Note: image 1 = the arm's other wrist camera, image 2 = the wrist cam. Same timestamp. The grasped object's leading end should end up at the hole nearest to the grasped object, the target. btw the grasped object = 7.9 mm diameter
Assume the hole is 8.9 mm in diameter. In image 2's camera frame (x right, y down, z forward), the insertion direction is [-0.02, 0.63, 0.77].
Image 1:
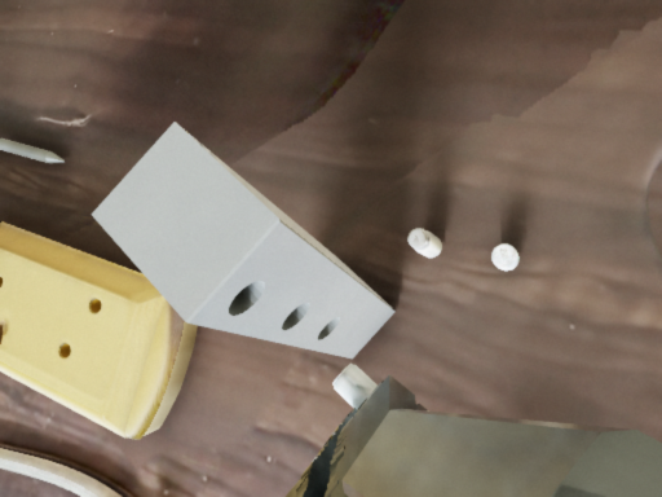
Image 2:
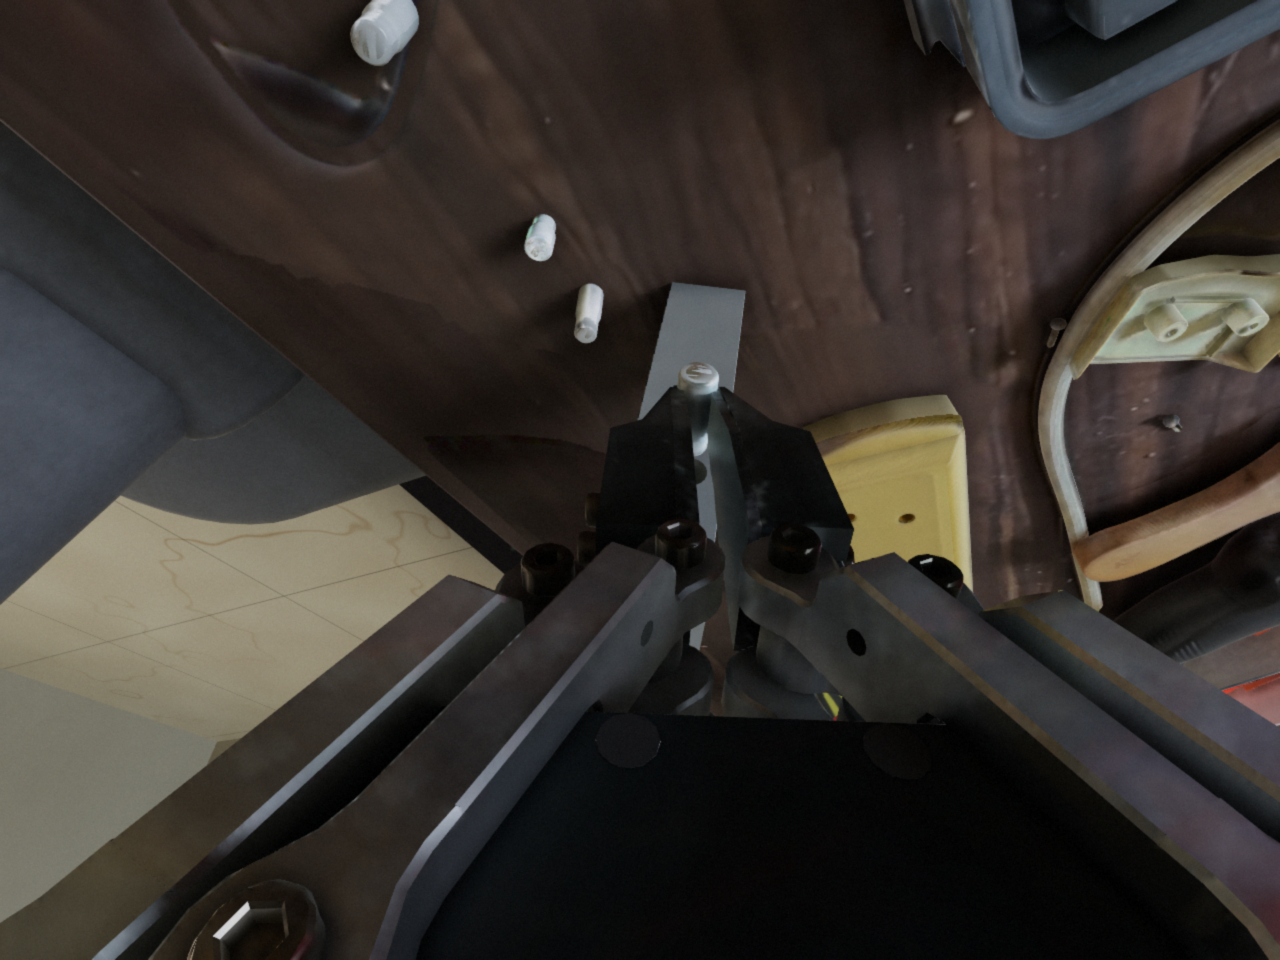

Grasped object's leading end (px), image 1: (341, 373)
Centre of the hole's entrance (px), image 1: (296, 316)
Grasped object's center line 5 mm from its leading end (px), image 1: (359, 390)
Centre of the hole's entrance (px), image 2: (689, 471)
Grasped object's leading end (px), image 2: (691, 446)
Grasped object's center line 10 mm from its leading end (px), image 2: (695, 410)
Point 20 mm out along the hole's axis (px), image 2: (696, 413)
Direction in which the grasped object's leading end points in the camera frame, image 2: [-0.02, 0.70, 0.71]
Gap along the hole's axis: 20 mm
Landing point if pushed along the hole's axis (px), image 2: (684, 502)
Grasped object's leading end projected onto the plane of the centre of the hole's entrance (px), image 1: (281, 311)

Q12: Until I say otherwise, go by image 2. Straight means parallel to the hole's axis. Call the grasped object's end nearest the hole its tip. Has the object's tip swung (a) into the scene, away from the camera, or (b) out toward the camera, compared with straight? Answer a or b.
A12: b

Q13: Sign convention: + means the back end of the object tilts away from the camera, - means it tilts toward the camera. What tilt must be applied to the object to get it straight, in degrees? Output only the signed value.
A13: -5

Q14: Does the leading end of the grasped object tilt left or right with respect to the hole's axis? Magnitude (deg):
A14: 1° right

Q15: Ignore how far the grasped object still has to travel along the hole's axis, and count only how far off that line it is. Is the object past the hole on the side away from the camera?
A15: No

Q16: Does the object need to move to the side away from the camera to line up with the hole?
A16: Yes
